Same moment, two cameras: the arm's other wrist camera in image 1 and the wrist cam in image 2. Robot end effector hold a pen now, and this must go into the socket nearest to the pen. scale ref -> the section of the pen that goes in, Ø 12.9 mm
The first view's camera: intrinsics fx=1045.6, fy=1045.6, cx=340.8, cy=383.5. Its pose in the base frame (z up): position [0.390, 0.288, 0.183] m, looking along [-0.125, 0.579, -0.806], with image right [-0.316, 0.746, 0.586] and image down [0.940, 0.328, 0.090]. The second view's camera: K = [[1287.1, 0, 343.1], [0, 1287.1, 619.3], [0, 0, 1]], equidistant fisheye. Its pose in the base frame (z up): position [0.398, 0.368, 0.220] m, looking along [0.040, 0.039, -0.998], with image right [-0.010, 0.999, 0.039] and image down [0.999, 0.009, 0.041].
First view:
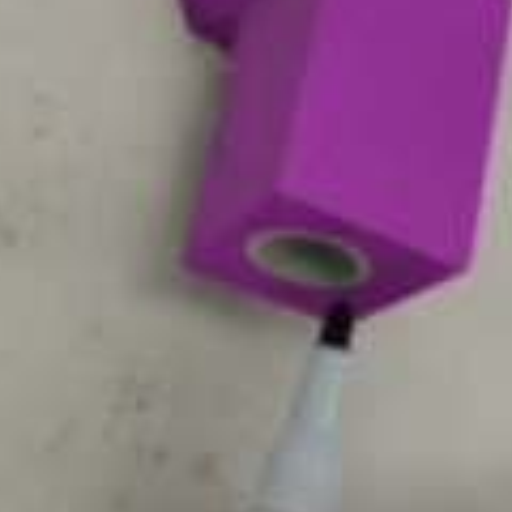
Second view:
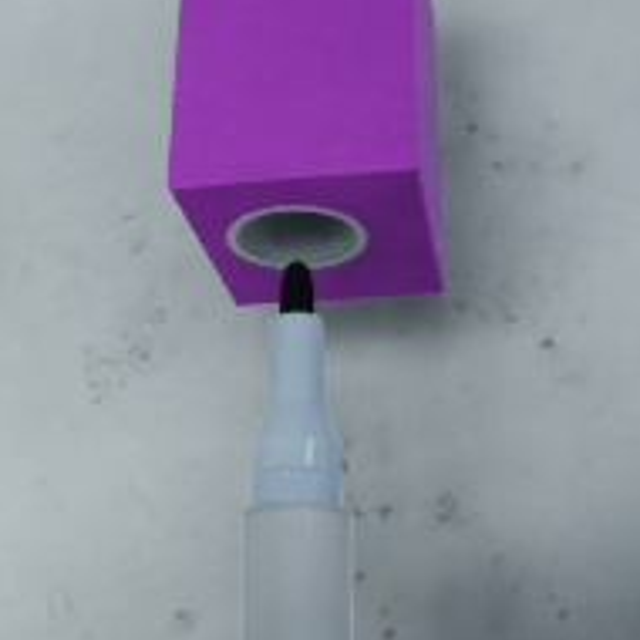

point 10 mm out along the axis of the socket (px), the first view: (294, 322)
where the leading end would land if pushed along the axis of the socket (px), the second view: (298, 200)
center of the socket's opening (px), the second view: (296, 239)
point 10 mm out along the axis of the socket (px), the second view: (295, 307)
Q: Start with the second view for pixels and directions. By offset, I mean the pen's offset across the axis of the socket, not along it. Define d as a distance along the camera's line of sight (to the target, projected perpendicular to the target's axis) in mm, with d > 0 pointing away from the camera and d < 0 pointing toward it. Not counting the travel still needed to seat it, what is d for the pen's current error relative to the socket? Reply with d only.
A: -10.7
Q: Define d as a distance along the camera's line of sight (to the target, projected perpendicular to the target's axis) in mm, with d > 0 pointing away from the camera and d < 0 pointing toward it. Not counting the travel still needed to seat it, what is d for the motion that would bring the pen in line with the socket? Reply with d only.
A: 10.7
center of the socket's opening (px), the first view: (308, 260)
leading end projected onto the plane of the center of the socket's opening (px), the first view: (355, 244)
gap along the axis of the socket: 8.6 mm
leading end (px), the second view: (297, 261)
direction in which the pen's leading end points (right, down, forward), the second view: [0.00, -1.00, 0.07]
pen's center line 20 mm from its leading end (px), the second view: (296, 419)
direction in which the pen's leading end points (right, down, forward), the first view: [0.24, -0.95, 0.21]
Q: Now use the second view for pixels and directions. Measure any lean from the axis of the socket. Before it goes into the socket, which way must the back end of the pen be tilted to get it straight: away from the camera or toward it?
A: The back end must be tilted 6.0° toward the camera.
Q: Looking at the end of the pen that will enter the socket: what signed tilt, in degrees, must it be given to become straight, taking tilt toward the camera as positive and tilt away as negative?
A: -6.0°
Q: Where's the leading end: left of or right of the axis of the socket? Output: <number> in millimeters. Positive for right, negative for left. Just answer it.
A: 0.1
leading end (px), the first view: (344, 301)
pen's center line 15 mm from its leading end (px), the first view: (317, 404)
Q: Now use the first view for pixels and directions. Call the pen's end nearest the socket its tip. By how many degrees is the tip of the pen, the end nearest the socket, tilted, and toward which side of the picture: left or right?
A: 3.0° to the right
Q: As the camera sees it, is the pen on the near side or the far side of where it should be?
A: the near side
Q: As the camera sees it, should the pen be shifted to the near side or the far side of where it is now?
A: the far side
